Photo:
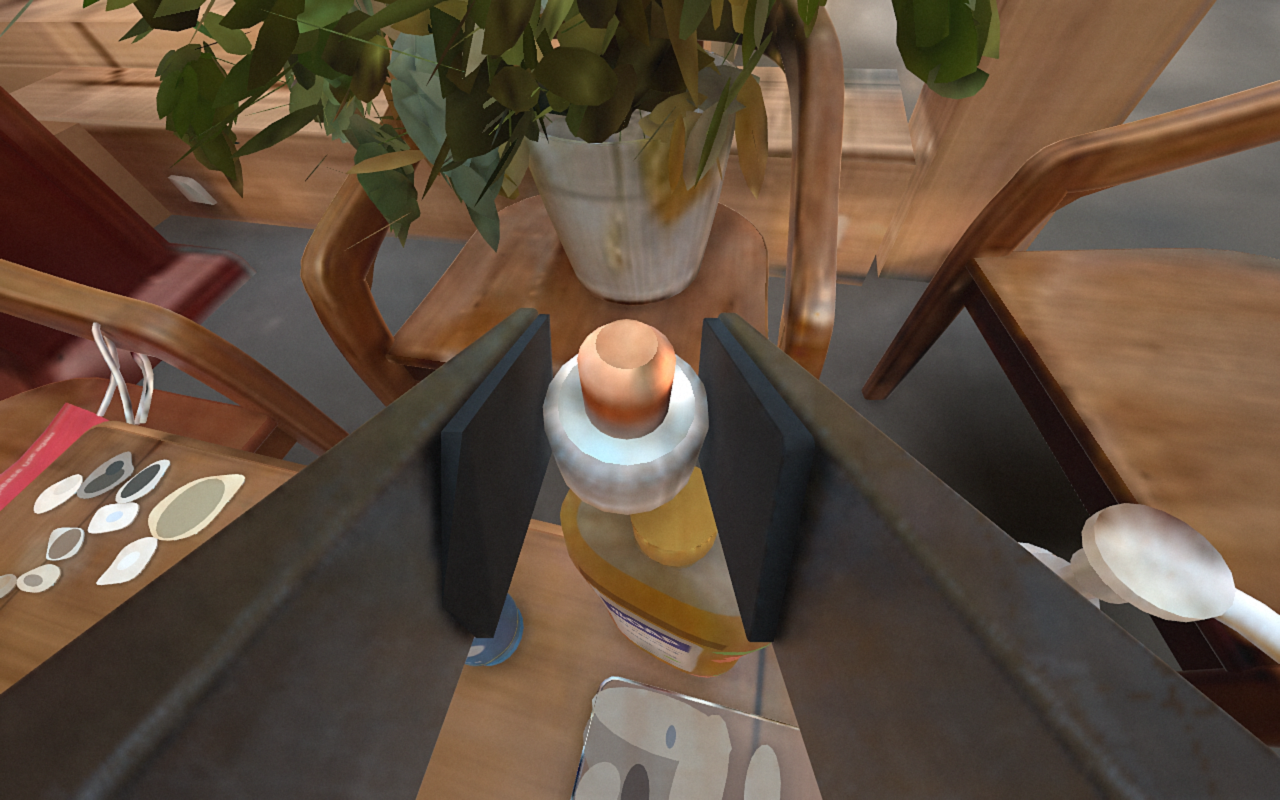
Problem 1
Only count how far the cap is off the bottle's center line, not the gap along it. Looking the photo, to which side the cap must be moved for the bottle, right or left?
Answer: Right
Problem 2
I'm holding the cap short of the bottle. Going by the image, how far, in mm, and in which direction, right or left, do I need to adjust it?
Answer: 10.3 mm, right
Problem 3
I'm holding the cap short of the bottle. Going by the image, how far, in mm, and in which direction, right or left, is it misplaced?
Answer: 10.3 mm, left
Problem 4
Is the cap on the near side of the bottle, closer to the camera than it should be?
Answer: No
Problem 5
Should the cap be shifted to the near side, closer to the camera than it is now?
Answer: Yes
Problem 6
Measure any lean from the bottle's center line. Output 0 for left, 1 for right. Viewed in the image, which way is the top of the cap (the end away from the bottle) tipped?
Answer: 1
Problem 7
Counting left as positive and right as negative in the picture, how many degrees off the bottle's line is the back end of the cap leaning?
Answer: -5°
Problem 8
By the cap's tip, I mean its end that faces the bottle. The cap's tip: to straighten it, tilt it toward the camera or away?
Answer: Toward, by 5°.
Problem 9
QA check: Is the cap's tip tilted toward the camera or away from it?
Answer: The tip is tilted 5° away from the camera.
